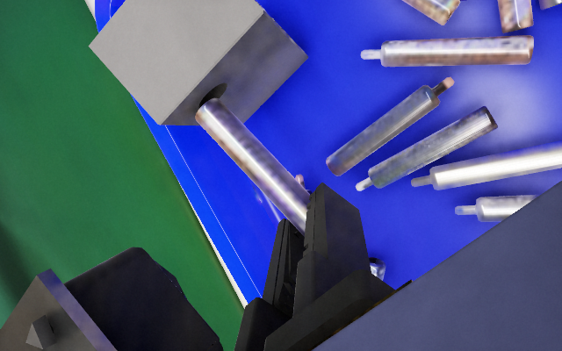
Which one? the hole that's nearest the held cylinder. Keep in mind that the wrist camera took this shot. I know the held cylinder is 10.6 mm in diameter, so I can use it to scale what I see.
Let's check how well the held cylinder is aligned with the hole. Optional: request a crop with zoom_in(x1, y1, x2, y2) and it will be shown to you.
zoom_in(150, 50, 320, 220)
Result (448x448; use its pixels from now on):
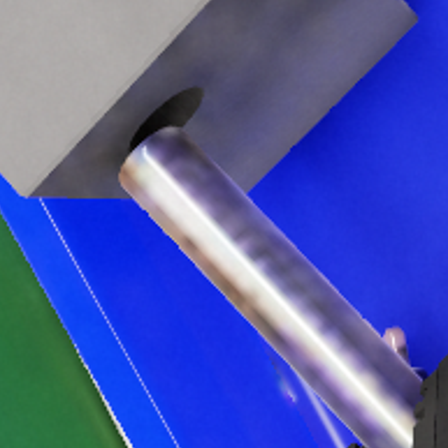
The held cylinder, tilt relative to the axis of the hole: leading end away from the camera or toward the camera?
away
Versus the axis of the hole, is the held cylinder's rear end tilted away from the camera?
no
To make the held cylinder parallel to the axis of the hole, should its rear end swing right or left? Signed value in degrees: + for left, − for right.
1
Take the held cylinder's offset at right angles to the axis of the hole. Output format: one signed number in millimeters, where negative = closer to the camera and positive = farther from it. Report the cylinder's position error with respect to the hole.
-3
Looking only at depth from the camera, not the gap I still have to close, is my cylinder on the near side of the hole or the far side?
It's on the near side.
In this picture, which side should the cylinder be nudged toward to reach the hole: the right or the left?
It should be nudged toward the right.
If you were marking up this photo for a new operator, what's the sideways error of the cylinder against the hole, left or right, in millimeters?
Left, 5 mm
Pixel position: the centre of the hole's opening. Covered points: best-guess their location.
(166, 121)
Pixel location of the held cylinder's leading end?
(149, 154)
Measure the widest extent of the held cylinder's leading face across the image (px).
83
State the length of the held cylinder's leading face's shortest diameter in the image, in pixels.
29
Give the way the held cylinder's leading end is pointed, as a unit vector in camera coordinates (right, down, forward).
[-0.68, -0.72, 0.11]
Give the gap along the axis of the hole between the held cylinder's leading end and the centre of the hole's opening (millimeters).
3
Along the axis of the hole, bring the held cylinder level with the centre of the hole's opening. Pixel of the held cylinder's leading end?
(135, 138)
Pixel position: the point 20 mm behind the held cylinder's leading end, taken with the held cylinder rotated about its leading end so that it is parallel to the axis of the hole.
(253, 268)
